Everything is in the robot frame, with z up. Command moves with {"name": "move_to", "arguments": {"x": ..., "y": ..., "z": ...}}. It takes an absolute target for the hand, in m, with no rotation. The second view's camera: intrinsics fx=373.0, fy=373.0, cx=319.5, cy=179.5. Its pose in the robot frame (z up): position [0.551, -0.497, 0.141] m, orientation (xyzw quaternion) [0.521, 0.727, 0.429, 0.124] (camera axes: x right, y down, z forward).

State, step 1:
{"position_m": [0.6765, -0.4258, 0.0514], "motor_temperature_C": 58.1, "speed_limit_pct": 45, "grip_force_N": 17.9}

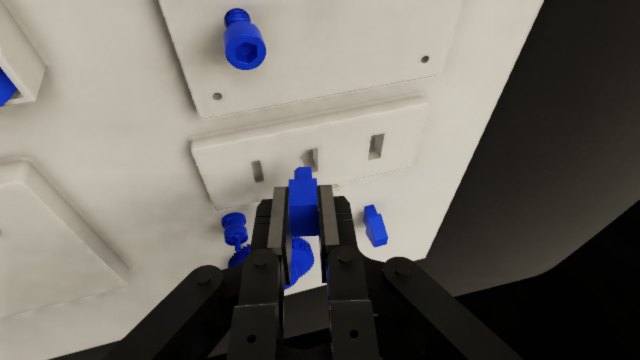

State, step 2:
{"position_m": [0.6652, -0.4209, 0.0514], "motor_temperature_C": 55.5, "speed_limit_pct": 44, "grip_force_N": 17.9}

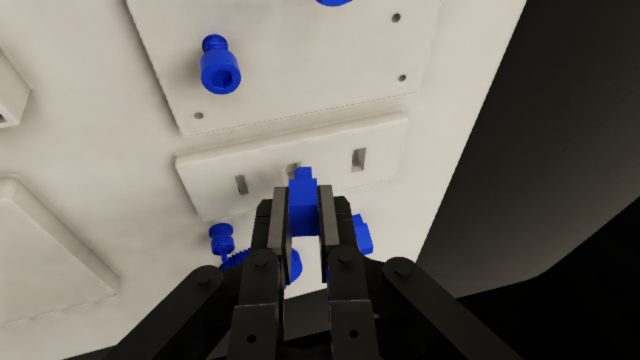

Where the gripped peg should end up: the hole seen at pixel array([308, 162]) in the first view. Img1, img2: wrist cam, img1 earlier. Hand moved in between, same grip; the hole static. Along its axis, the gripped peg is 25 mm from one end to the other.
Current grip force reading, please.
17.9 N
